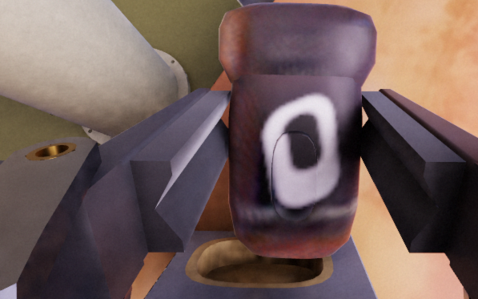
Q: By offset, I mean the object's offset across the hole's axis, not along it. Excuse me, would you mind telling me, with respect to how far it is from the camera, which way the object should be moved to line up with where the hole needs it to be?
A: Nearer the camera
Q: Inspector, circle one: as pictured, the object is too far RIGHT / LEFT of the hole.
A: Right
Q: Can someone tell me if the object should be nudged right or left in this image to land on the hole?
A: It should be nudged left.
